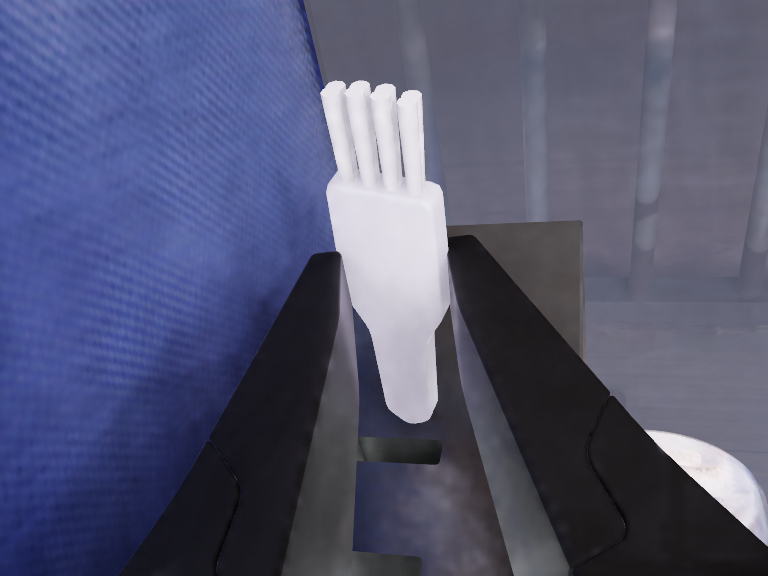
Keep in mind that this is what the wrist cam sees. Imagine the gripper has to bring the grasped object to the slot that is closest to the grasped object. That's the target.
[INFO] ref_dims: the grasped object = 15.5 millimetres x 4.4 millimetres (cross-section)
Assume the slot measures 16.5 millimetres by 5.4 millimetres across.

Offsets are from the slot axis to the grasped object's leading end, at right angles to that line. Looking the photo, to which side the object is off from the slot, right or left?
Right
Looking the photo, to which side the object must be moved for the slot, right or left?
Left
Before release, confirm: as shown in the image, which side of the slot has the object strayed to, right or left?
Right
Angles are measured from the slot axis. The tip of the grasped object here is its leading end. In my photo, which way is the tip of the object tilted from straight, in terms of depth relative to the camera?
Away from the camera
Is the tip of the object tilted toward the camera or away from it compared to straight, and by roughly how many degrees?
Away from the camera, 7°
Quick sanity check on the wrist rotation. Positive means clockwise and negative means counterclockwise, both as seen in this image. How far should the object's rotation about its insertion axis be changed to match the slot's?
-12°
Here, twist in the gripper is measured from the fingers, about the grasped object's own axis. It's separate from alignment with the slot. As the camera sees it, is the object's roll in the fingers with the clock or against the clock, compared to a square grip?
with the clock
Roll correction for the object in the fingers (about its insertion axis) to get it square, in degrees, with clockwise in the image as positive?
-26°
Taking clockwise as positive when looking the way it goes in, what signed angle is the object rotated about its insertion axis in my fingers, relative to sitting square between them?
26°
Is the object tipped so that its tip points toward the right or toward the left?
Its tip points toward the left.
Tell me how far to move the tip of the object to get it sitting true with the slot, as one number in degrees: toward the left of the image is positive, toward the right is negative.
-4°
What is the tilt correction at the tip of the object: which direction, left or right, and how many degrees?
Right, 4°
